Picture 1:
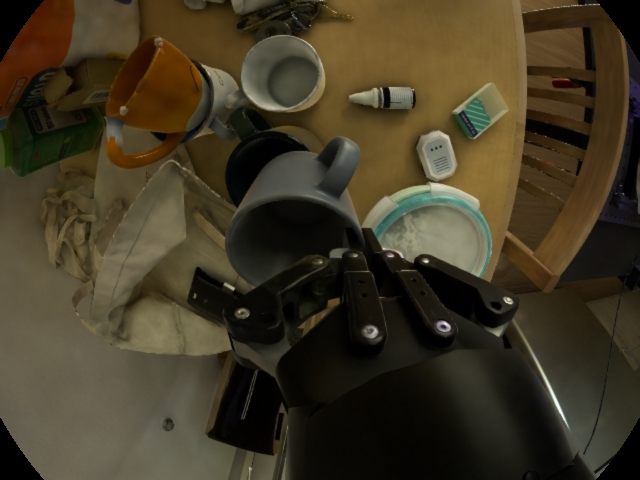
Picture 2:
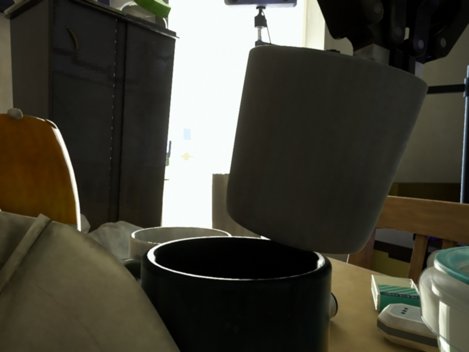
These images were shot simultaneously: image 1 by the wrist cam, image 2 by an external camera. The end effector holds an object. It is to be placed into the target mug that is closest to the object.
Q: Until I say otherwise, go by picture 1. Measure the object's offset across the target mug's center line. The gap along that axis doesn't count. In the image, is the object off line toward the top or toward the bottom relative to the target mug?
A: Toward the bottom
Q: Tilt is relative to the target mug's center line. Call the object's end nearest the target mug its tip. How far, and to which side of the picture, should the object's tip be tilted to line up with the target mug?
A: 6° to the right
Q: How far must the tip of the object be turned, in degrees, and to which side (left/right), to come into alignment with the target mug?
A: 6 degrees, right
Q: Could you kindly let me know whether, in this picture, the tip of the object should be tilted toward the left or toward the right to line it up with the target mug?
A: The tip should be tilted toward the right.
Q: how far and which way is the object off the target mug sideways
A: 32.3 mm right
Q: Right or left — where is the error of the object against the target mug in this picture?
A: Right
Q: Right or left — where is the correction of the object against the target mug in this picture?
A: Left
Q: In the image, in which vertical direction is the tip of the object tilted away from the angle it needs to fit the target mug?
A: Up
